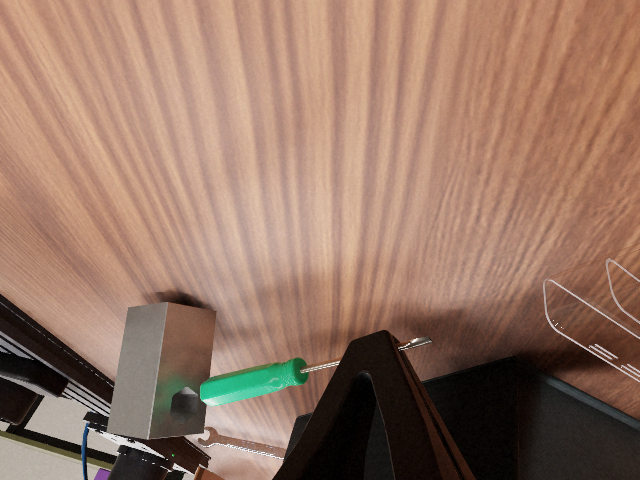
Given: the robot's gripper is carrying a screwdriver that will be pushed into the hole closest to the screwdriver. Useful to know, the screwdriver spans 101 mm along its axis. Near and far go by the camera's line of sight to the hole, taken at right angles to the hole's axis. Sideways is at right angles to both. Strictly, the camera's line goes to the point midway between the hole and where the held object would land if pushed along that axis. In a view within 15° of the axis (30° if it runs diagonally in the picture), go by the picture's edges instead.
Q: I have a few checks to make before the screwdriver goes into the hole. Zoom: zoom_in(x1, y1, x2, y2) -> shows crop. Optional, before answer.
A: zoom_in(140, 290, 300, 450)
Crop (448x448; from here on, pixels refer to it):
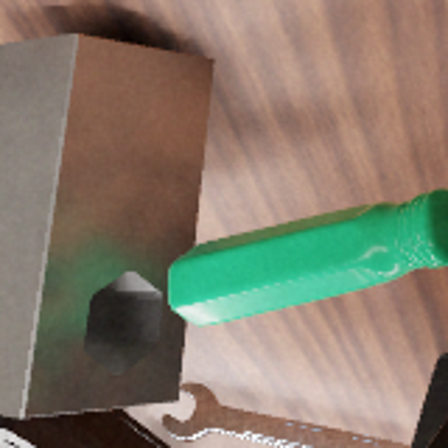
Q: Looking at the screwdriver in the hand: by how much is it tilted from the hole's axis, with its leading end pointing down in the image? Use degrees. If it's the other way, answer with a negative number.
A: 10
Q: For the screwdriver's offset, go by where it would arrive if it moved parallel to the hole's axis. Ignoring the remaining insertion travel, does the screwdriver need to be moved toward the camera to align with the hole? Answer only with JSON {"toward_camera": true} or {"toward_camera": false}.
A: {"toward_camera": true}
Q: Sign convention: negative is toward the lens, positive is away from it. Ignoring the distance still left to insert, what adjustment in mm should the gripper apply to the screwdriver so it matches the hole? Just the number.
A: -6
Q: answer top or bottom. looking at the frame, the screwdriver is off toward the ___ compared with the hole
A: top
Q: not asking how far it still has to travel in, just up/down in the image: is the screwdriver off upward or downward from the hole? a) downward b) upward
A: b
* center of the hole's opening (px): (124, 322)
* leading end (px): (188, 287)
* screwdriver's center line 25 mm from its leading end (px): (306, 259)
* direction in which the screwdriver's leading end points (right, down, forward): [-0.79, 0.34, 0.51]
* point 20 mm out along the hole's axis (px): (217, 330)
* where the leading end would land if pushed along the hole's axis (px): (164, 286)
